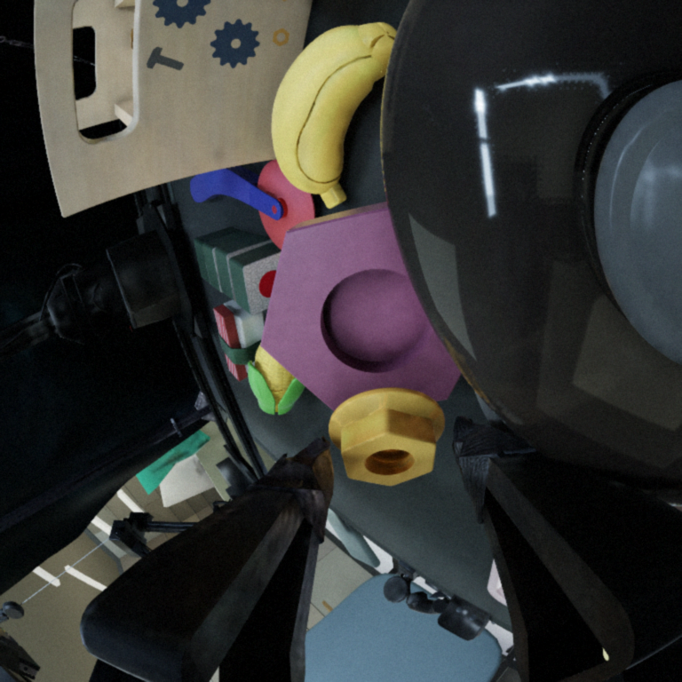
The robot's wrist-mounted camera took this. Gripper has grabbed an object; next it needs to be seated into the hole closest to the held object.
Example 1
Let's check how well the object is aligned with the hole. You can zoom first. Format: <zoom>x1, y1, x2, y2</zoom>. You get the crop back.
<zoom>180, 180, 510, 510</zoom>
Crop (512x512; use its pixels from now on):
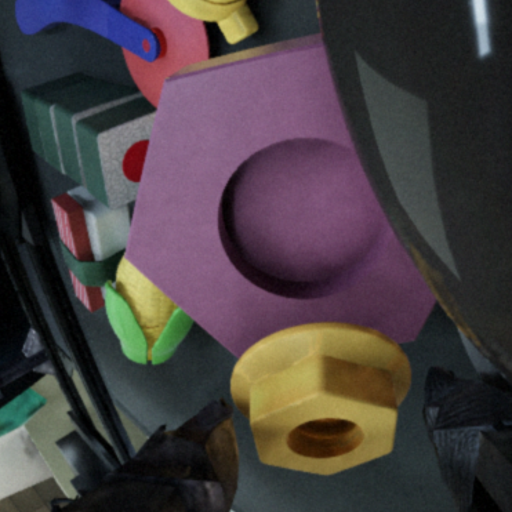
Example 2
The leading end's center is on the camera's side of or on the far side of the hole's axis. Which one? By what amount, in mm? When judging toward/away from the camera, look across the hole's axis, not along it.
23.3 mm to the far side
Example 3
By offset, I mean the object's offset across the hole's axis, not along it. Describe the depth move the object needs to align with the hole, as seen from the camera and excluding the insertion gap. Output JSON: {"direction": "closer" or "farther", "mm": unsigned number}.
{"direction": "closer", "mm": 23.3}
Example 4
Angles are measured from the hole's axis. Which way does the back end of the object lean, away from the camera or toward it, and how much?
Away from the camera, 11 degrees.
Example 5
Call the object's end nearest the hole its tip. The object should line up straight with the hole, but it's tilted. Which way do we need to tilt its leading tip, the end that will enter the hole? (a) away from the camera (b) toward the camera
a
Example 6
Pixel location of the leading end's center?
(321, 382)
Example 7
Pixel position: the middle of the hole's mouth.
(305, 223)
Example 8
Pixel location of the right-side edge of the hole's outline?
(392, 216)
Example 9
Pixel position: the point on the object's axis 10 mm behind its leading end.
(324, 426)
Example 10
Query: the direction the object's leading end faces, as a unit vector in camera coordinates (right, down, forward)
[0.03, -0.61, 0.79]
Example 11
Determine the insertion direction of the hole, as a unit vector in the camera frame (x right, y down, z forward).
[0.06, -0.44, 0.89]
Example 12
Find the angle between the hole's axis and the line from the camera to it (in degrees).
24
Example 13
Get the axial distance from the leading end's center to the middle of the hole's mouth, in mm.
22.5
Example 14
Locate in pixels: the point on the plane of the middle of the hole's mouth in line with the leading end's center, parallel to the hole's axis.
(316, 317)
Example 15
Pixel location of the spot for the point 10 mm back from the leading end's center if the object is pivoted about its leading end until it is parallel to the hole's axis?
(323, 419)
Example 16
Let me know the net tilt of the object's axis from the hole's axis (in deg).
12
